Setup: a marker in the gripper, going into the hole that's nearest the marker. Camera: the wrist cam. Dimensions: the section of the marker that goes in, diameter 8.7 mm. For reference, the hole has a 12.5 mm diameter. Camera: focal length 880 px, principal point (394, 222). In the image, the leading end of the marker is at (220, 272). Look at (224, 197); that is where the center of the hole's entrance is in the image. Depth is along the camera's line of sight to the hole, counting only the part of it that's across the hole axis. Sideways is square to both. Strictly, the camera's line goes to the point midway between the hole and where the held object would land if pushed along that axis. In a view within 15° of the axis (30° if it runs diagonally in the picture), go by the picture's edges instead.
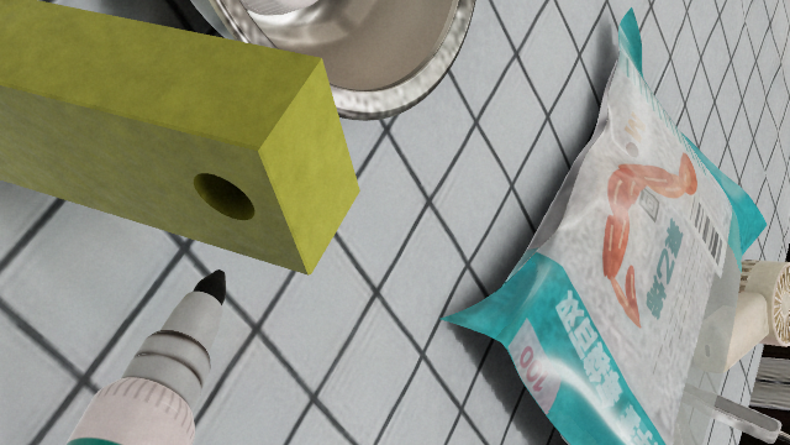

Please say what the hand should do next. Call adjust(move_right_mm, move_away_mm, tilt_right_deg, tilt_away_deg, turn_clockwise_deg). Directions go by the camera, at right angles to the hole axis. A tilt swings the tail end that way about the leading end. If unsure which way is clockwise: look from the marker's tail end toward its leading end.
adjust(-6.9, -1.0, -4, 17, 0)
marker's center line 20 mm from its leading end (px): (174, 360)
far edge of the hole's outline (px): (216, 210)
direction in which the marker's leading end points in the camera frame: [0.22, -0.65, 0.72]
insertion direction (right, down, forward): [0.41, -0.76, 0.51]
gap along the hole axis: 1.20 cm
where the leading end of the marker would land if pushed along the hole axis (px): (254, 220)
